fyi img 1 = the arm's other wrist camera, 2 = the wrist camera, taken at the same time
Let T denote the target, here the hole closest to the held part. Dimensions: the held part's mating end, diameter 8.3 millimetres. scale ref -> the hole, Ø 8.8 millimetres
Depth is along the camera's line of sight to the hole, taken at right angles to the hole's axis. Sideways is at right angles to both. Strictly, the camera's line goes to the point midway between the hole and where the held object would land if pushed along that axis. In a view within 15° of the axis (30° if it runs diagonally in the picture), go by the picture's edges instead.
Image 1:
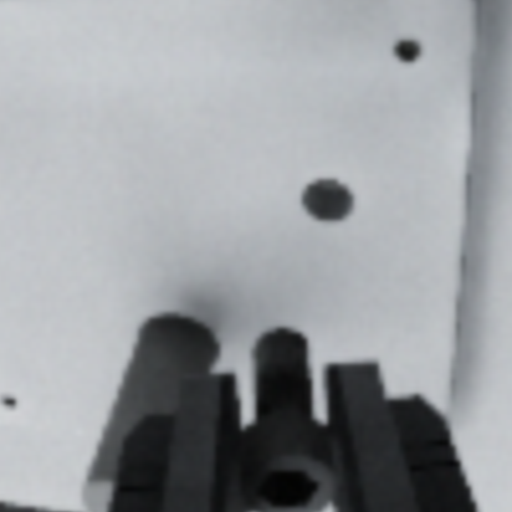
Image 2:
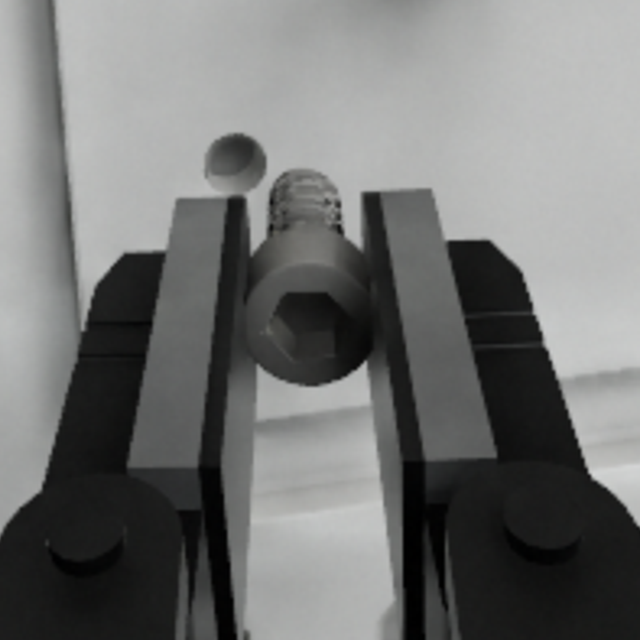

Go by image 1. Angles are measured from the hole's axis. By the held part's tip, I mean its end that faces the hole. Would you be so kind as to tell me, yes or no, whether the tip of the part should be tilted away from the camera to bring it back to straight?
No
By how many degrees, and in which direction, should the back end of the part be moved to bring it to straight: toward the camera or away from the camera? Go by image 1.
8°, away from the camera
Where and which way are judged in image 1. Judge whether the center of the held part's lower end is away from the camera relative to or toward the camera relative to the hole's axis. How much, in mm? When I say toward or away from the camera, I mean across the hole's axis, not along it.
5.0 mm away
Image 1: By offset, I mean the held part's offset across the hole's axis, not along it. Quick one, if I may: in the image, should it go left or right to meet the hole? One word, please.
right
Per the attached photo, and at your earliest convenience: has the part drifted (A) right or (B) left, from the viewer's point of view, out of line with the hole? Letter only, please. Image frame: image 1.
B
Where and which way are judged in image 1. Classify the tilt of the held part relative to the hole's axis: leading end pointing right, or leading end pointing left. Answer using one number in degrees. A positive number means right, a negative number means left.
-10
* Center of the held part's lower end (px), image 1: (280, 348)
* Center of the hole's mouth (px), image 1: (328, 201)
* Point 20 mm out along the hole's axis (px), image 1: (314, 277)
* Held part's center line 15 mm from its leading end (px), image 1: (284, 417)
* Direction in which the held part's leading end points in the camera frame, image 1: [-0.04, -0.51, 0.86]
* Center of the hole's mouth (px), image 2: (235, 165)
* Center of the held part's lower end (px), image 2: (304, 200)
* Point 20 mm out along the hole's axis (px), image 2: (258, 209)
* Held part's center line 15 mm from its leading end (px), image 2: (307, 260)
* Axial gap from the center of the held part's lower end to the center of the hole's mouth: 31.4 mm
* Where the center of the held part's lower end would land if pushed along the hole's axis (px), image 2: (259, 133)
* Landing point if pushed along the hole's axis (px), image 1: (307, 220)
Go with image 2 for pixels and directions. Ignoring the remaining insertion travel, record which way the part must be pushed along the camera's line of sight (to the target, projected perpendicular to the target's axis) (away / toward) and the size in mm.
Away, 2.2 mm
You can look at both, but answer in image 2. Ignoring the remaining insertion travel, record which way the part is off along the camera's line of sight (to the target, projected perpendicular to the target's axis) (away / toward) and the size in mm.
Toward, 2.2 mm
